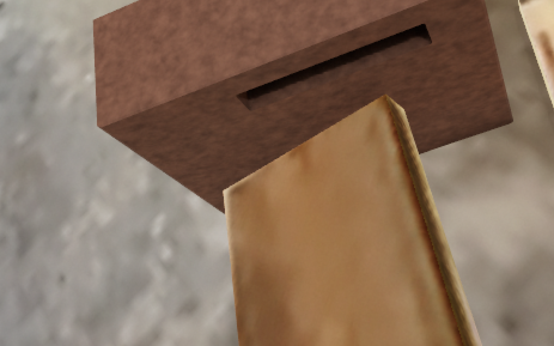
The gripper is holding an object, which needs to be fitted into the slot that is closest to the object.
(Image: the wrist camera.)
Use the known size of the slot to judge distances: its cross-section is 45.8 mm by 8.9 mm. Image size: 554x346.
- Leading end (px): (308, 150)
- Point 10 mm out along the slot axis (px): (343, 106)
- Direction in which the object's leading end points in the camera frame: [-0.12, -0.69, 0.71]
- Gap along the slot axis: 17.5 mm
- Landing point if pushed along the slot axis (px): (293, 83)
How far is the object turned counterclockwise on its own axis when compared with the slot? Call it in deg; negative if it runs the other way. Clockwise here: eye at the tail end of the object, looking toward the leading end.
16
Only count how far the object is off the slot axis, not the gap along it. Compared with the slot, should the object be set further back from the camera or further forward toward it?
Further forward
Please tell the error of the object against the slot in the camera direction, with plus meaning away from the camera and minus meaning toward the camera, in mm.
+1.6 mm
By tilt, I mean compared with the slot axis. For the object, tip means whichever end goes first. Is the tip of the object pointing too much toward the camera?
No
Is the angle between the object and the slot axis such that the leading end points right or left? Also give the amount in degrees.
Right, 1 degree
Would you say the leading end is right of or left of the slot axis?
Left
